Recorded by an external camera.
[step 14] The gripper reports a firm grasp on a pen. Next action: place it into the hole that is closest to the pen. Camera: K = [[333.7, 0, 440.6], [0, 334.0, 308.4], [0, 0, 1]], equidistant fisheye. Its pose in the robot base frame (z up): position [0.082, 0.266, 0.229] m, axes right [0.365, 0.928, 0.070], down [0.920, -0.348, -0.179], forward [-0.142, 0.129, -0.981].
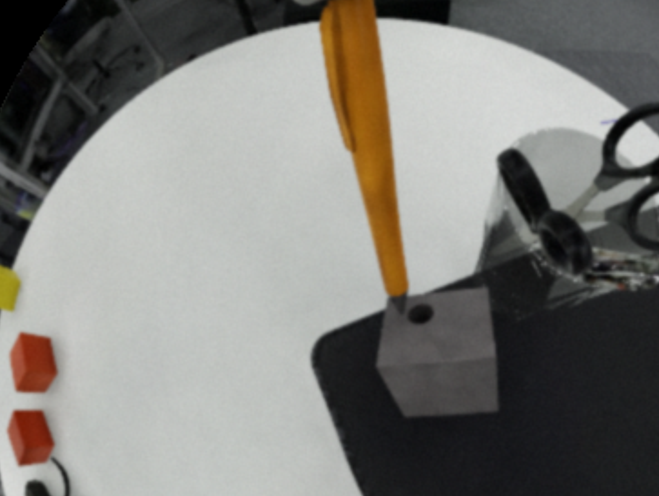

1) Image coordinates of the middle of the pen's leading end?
(401, 312)

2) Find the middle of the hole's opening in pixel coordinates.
(420, 313)

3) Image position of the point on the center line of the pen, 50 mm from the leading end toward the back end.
(384, 225)

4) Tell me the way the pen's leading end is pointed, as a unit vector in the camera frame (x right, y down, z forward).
[0.02, 0.58, 0.82]

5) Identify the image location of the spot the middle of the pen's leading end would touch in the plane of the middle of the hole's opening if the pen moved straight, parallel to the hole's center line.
(401, 312)

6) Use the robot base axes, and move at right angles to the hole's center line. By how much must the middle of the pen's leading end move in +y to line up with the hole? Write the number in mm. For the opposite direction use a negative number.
7.4

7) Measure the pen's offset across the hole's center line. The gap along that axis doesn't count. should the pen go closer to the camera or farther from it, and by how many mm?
closer to the camera, 4.2 mm

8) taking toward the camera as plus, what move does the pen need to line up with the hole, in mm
+4.2 mm

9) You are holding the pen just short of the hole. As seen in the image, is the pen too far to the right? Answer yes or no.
No

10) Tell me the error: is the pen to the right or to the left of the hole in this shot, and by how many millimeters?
To the left, 7.7 millimeters

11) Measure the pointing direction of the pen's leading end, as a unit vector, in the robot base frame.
[0.42, -0.07, -0.90]

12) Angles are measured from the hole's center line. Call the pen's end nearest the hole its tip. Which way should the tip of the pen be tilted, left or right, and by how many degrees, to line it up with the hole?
Right, 5 degrees

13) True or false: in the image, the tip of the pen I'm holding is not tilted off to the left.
False

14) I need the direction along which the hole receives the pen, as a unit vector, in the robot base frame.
[0.58, 0.00, -0.81]

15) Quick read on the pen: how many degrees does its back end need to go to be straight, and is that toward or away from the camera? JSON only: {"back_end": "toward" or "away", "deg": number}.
{"back_end": "away", "deg": 10}

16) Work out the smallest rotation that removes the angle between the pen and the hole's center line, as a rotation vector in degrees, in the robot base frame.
[3, -11, 2]
